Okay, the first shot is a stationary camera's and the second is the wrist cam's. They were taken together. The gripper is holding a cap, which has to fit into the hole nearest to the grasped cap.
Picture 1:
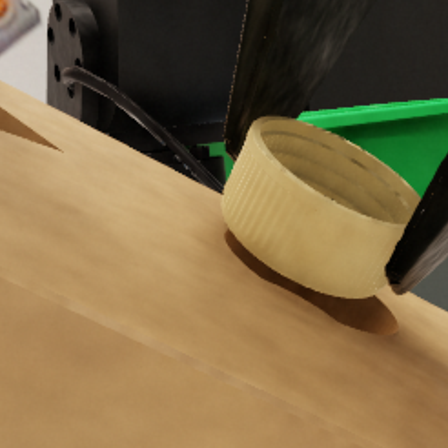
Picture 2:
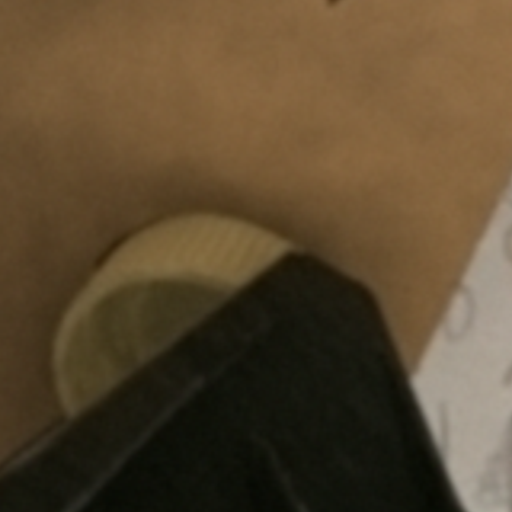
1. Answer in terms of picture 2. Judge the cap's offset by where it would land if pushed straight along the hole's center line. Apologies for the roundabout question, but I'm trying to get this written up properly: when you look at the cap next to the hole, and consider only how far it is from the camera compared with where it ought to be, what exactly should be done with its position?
Move it farther from the camera

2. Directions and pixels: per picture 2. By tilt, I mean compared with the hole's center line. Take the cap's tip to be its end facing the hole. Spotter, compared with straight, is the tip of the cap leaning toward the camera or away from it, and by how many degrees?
Away from the camera, 2.5°

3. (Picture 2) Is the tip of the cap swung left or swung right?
It's swung right.

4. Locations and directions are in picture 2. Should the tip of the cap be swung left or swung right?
It should be swung left.

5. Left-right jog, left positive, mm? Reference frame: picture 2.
1 mm

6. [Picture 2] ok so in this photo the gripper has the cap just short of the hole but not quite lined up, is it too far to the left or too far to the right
too far to the right

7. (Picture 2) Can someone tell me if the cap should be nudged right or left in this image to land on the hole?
It should be nudged left.
